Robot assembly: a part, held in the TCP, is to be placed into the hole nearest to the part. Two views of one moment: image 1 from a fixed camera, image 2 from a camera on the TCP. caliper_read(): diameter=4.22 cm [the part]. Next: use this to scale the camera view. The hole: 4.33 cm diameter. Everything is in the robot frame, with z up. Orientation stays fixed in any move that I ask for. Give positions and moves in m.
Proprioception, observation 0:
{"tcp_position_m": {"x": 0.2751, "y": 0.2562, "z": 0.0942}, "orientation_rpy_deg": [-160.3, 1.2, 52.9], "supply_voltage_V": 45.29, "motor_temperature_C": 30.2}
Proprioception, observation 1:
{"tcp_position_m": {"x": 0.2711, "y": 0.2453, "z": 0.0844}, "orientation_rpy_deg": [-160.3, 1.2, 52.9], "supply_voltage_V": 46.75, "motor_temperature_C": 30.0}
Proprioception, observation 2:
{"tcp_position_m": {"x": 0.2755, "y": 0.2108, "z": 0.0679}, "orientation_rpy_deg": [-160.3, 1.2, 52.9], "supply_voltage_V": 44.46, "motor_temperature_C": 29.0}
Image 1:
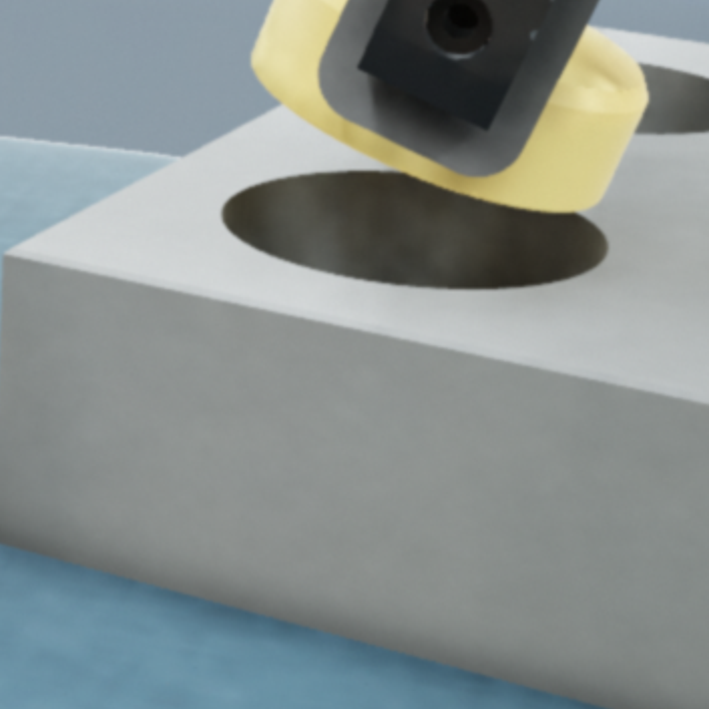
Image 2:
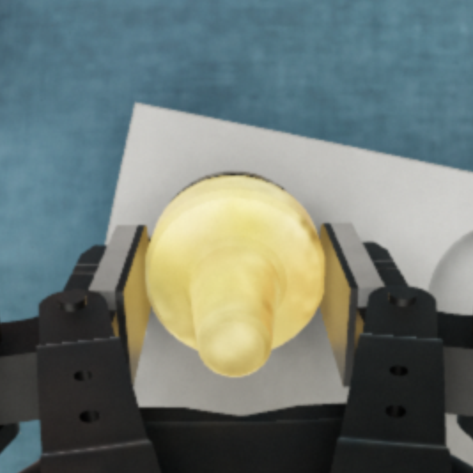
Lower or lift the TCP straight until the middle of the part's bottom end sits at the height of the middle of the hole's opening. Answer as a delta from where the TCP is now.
{"x": 0.0000, "y": 0.0000, "z": -0.0113}
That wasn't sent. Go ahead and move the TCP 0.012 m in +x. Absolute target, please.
{"x": 0.2875, "y": 0.2108, "z": 0.0679}
